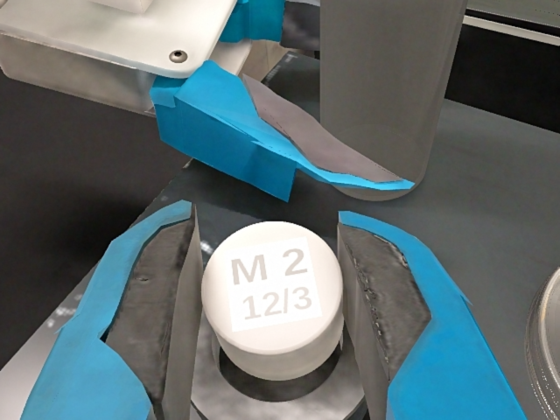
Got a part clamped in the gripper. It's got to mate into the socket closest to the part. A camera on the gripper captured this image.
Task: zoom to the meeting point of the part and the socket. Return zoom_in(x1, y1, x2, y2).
zoom_in(170, 180, 410, 420)
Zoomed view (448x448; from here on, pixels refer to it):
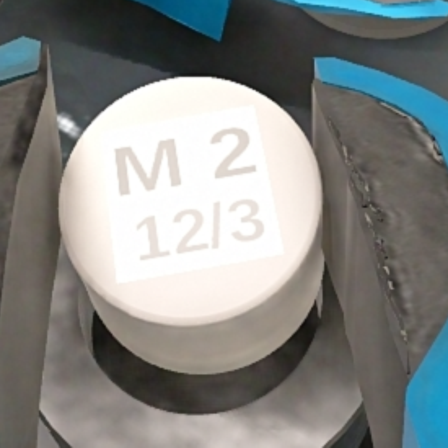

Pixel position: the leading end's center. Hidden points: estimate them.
(203, 250)

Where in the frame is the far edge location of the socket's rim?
(183, 183)

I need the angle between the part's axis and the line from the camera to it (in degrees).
19 degrees

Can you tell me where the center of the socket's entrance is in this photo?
(199, 289)

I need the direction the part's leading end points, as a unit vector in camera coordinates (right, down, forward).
[0.08, 0.50, 0.86]

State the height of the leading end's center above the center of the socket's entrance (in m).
0.0101 m

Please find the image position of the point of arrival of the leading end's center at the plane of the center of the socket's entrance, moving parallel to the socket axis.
(207, 274)

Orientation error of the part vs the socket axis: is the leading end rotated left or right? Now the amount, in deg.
Right, 2 degrees

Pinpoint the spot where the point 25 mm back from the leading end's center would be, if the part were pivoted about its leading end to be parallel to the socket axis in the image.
(193, 177)

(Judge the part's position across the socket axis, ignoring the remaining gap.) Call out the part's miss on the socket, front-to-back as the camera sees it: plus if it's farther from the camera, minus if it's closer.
+2.6 mm

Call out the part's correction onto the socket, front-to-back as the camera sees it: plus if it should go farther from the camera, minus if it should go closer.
-2.6 mm

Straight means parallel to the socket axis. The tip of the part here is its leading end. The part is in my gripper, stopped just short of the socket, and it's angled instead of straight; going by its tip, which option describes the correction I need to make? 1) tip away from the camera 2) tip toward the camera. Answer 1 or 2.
2
